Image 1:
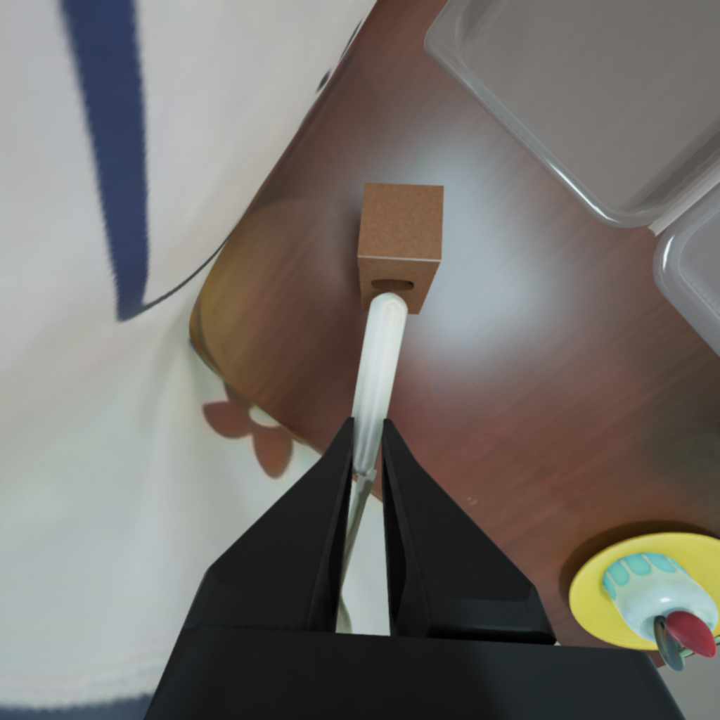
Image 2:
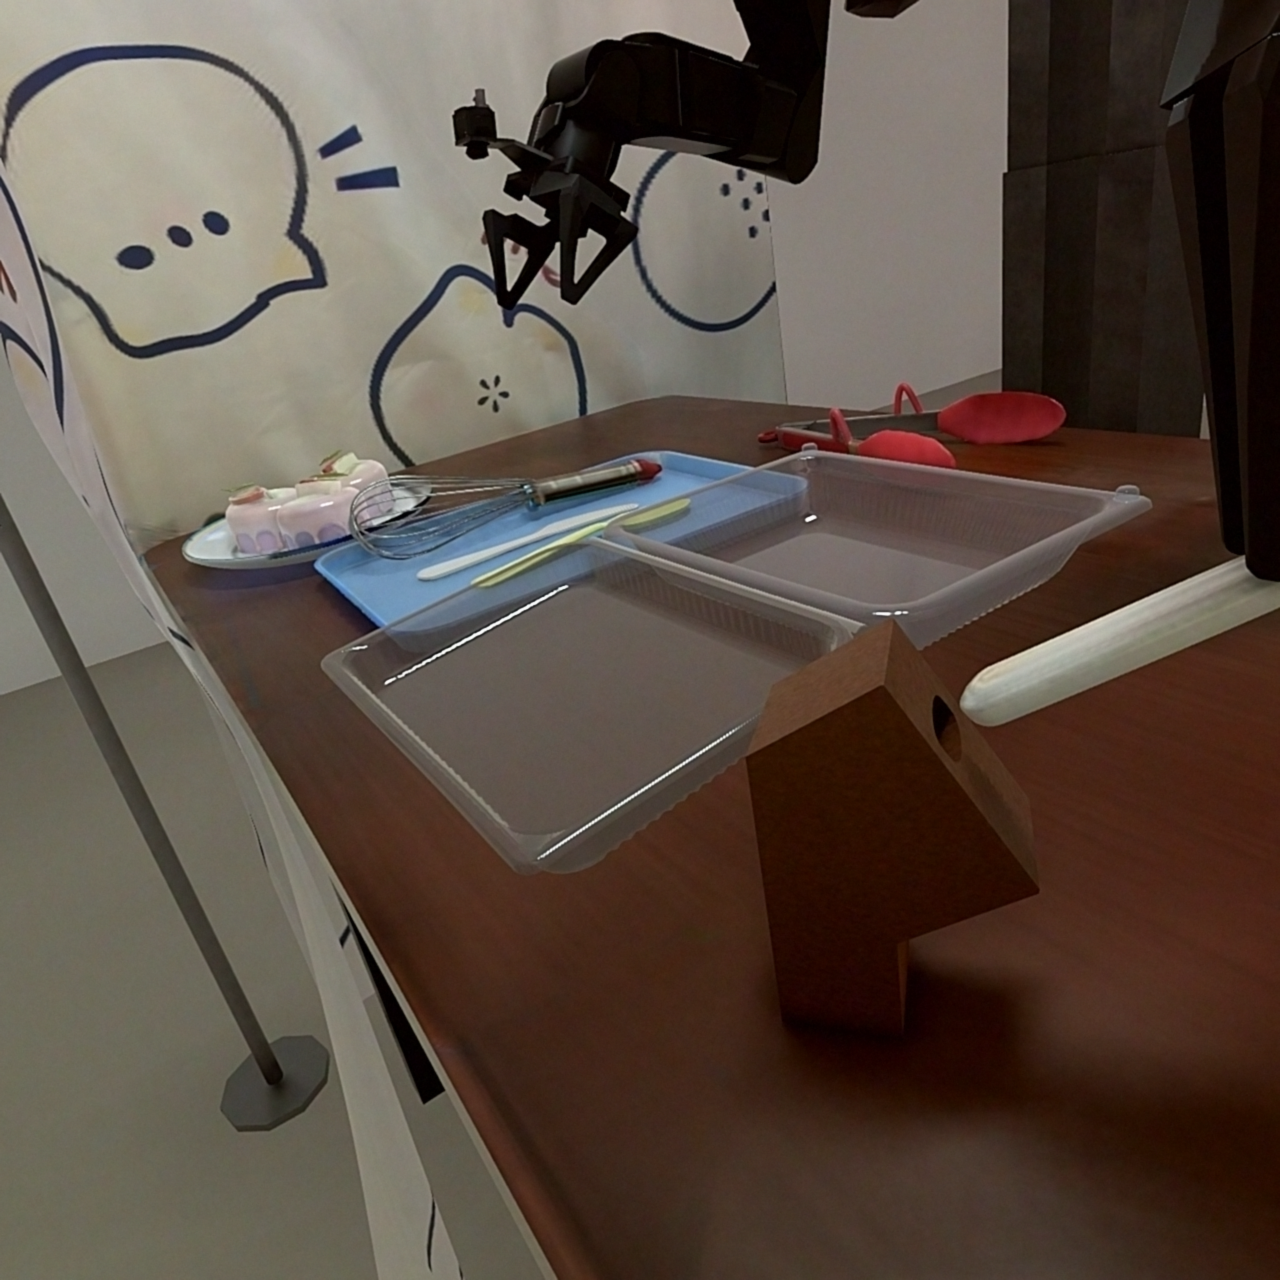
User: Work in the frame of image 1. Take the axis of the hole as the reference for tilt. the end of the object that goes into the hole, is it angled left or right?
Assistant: right

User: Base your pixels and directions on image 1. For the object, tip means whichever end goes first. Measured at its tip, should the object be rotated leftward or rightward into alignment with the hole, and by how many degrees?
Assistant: Leftward, 6°

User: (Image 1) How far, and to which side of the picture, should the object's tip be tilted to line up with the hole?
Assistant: 6° to the left

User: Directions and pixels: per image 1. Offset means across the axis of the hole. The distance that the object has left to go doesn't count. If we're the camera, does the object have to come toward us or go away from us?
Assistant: away from us

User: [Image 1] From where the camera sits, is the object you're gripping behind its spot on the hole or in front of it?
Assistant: In front

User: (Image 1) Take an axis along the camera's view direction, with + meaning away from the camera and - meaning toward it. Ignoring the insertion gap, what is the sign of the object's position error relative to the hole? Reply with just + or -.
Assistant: -
